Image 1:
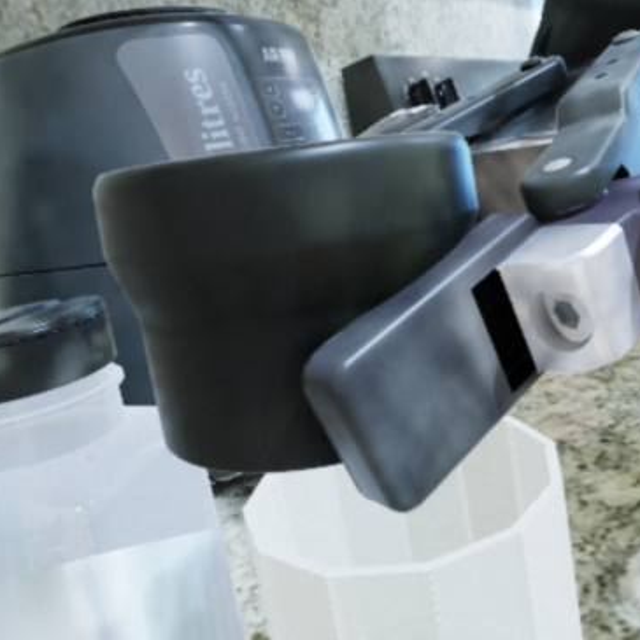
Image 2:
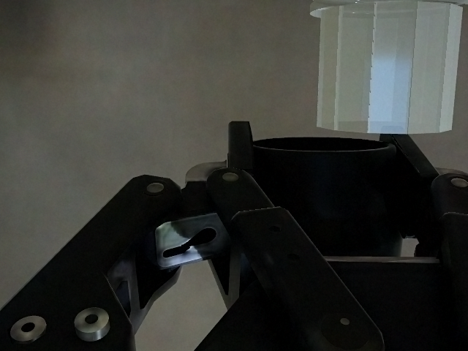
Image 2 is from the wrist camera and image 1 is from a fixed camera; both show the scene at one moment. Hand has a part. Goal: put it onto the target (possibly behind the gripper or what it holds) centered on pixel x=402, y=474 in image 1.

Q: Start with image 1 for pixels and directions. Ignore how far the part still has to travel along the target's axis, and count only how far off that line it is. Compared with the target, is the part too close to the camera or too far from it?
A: Too far

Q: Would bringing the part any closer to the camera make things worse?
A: No

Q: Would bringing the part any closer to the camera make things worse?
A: No

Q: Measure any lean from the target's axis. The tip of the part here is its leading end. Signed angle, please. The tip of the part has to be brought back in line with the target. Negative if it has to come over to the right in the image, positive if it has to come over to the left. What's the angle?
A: -2.0°

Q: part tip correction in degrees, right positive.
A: 2.0

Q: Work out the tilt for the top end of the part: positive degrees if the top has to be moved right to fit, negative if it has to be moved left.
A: -2.0°

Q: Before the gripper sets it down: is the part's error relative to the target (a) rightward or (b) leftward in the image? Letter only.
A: b

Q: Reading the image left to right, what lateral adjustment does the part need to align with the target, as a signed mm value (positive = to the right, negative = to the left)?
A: +9.0 mm
